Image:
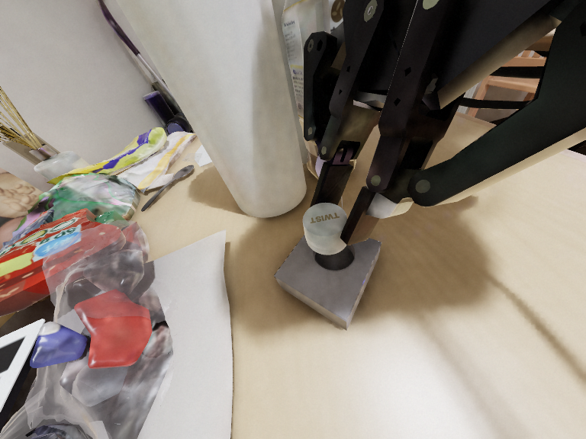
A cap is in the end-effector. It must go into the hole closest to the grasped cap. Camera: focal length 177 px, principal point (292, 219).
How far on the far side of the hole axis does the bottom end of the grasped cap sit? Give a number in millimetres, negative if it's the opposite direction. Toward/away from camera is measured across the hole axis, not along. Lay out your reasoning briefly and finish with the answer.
Leading end at (326, 235), hole at (333, 251)
Gap along the axis ≈ 16.5 mm
Pushed straight in, it lands at (328, 247)
Its miss has a component of 3.9 px farther from the camera
Scale that way ≈ 1.05 px/mm
Offset = 3.9 / 1.05 = 3.7 mm
Final answer: 3.7
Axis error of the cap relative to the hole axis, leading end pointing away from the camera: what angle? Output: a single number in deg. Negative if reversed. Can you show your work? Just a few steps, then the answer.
Leading end at (326, 235)
20 mm back along its center line: (324, 219)
If it were straight, that would be at (324, 218)
The difference has a component of 1.4 px closer to the camera
At about 1.1 px/mm, that's 1.4 / 1.1 = 1.3 mm
Its top leans asin(1.3 / 20) = 4° that way, so its leading end points farther from the camera
Final answer: 4
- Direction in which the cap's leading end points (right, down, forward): [0.21, 0.62, 0.76]
